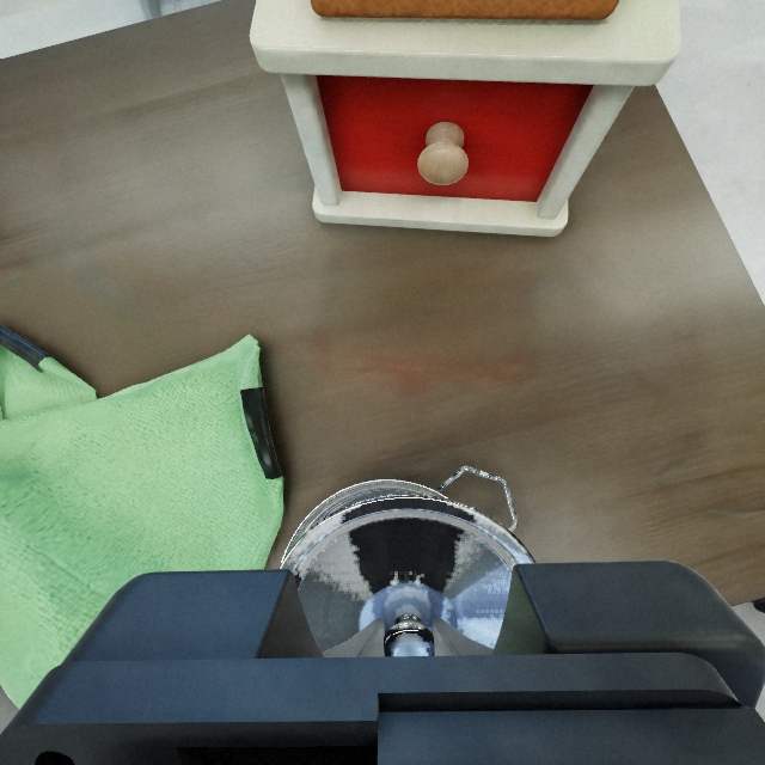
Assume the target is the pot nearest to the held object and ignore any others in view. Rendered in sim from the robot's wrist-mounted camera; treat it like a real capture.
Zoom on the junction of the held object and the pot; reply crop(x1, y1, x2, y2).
crop(190, 335, 620, 765)
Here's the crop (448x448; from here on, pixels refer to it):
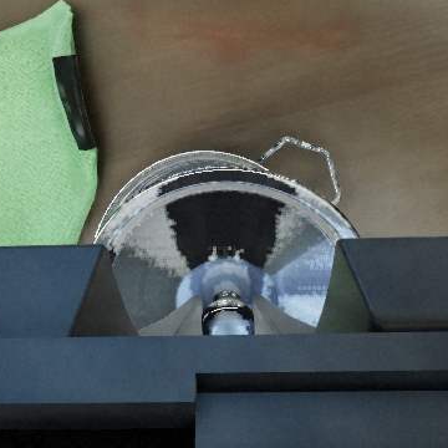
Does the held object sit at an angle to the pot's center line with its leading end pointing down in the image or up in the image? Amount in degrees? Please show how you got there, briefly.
Leading end at [227, 297]
10 mm back along its center line: [227, 321]
If it were straight, that would be at [227, 308]
The difference has a component of 14.3 px down in the image
At about 3.49 px/mm, that's 14.3 / 3.49 = 4.1 mm
Its rear end leans asin(4.1 / 10) = 24° that way, so its leading end points up in the image
Answer: up, 24 degrees
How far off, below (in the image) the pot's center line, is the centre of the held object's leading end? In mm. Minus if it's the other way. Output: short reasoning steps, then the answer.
Leading end at [227, 297], pot at [206, 272]
Gap along the axis ≈ 34.4 mm
Pushed straight on, it lands at [226, 269]
Its miss has a component of 4.0 px up in the image
Scale that way ≈ 2.61 px/mm
Offset = 4.0 / 2.61 = 1.5 mm
Answer: -1.5
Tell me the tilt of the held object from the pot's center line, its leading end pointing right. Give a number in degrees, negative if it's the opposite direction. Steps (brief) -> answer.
Leading end at [227, 297]
10 mm back along its center line: [227, 321]
If it were straight, that would be at [227, 308]
The difference has a component of 0.5 px right
At about 3.17 px/mm, that's 0.5 / 3.17 = 0.2 mm
Its rear end leans asin(0.2 / 10) = 1° that way, so its leading end points left
Answer: -1
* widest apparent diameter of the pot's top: 260 px
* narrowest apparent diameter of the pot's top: 237 px
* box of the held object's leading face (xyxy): [83, 164, 374, 413]
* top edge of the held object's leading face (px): [226, 163]
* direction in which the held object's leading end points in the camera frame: [0.03, -0.21, 0.98]
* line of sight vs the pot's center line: 15 degrees
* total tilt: 24 degrees
